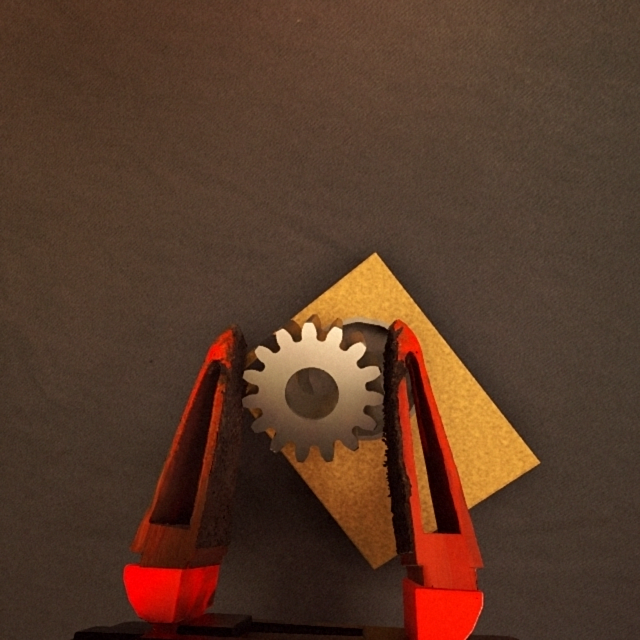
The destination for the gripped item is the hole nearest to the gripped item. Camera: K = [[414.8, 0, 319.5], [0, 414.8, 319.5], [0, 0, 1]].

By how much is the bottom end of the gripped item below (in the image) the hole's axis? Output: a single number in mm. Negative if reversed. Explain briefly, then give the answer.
Leading end at (317, 374), hole at (359, 379)
Gap along the axis ≈ 10.9 mm
Pushed straight in, it lands at (321, 367)
Its miss has a component of 11.0 px up in the image
Scale that way ≈ 2.61 px/mm
Offset = 11.0 / 2.61 = 4.2 mm
=> -4.2
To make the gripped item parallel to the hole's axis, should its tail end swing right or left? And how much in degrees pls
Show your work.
Leading end at (317, 374)
20 mm back along its center line: (313, 389)
If it were straight, that would be at (308, 389)
The difference has a component of 4.3 px right
At about 3.26 px/mm, that's 4.3 / 3.26 = 1.3 mm
Its tail end leans asin(1.3 / 20) = 4° that way, so its leading end points left
=> 4 deg left
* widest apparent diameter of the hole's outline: 117 px
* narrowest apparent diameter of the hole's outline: 113 px
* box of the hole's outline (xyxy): [303, 322, 419, 435]
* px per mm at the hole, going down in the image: 2.6
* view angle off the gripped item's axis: 13 deg
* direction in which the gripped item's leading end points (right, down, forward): [0.06, -0.09, 0.99]
